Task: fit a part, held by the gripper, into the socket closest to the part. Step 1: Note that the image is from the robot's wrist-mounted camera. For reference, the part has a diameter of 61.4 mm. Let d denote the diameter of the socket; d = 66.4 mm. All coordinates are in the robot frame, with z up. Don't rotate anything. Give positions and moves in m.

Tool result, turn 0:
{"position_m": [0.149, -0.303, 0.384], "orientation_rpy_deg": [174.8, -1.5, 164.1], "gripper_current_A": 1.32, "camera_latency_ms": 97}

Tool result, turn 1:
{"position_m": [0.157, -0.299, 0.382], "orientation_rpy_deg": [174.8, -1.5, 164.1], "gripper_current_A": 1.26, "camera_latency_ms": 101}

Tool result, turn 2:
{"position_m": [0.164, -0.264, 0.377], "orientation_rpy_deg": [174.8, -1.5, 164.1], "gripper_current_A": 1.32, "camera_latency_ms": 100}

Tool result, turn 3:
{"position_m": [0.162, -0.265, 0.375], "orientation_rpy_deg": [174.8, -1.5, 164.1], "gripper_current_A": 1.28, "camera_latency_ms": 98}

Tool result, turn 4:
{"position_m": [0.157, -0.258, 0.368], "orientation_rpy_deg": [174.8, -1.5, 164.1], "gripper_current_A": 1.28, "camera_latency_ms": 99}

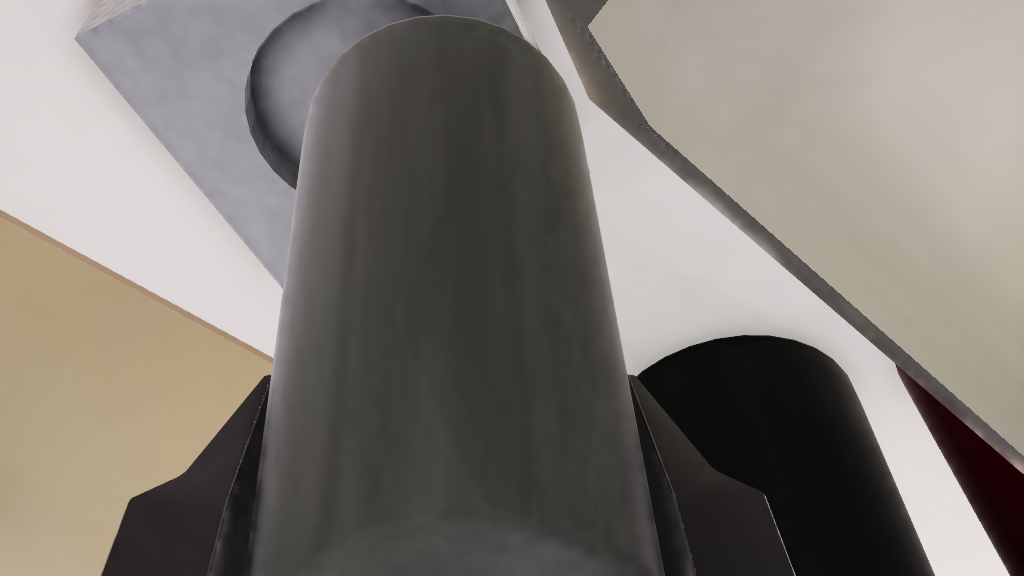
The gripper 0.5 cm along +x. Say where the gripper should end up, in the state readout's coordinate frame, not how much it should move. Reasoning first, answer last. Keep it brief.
Now at [0.157, -0.258, 0.368]
Move by [0.005, 0.000, 0.000]
x: 0.157 + 0.005 = 0.162
y: -0.258 + 0.000 = -0.258
z: 0.368 + 0.000 = 0.368
=> [0.162, -0.258, 0.368]
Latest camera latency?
99 ms
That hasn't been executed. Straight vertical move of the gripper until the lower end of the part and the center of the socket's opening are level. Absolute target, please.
[0.157, -0.258, 0.326]
